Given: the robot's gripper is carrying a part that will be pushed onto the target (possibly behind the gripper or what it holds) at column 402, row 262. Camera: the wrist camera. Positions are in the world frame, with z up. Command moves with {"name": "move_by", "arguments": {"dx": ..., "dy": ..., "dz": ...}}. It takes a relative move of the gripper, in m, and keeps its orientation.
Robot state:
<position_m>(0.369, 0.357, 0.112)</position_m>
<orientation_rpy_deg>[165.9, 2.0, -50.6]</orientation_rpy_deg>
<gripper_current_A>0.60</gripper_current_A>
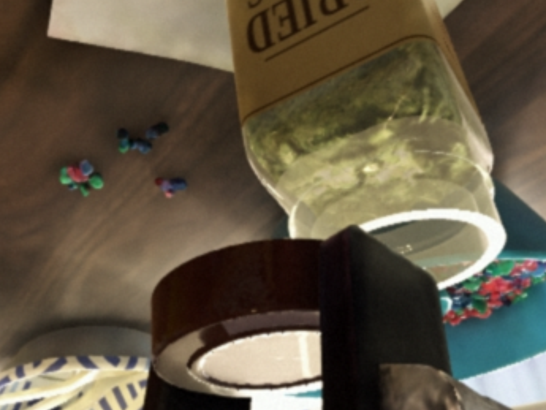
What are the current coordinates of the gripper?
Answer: (0.369, 0.357, 0.112)

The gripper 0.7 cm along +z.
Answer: {"name": "move_by", "arguments": {"dx": 0.000, "dy": 0.000, "dz": 0.007}}
